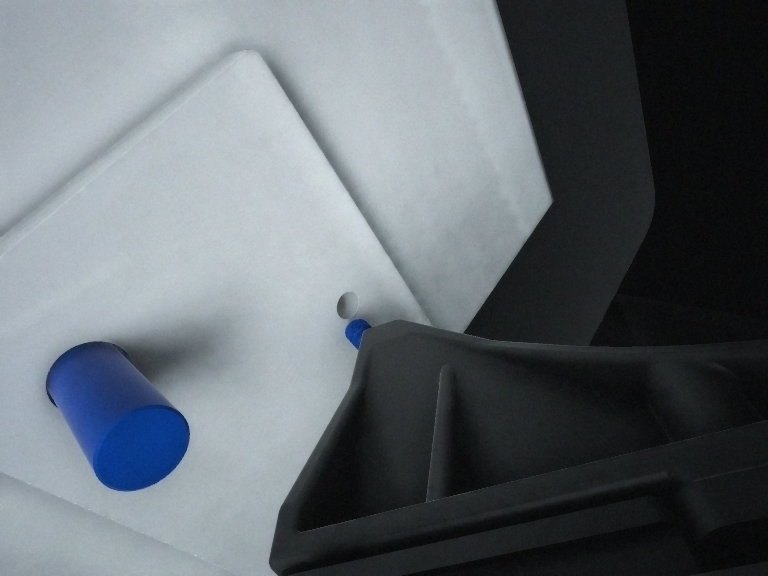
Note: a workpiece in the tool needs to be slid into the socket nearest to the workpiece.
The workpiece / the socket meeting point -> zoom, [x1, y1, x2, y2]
[280, 280, 380, 380]
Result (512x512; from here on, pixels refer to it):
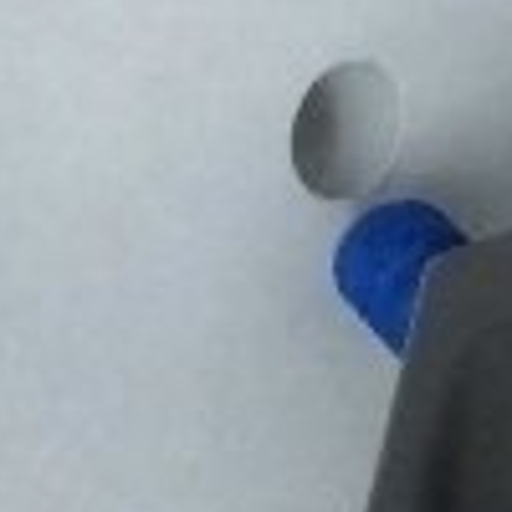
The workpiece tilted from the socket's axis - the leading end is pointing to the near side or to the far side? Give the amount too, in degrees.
Far side, 11 deg
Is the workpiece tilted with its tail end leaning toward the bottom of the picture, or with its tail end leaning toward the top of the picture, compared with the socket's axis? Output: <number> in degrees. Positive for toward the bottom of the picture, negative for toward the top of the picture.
13
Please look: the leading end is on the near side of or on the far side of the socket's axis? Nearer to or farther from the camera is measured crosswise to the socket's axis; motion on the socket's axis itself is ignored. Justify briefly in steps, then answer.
Leading end at (391, 253), socket at (349, 130)
Gap along the axis ≈ 4.5 mm
Pushed straight in, it lands at (346, 234)
Its miss has a component of 35.8 px to the far side
Scale that way ≈ 11.52 px/mm
Offset = 35.8 / 11.52 = 3.1 mm
Final answer: Far side
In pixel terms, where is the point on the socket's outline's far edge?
(397, 150)
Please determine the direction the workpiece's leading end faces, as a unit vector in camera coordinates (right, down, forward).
[-0.46, -0.36, 0.81]
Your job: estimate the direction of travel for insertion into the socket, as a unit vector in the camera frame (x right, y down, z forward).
[-0.68, -0.21, 0.70]
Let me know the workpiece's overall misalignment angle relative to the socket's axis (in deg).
17 deg
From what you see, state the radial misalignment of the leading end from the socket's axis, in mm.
7.0 mm
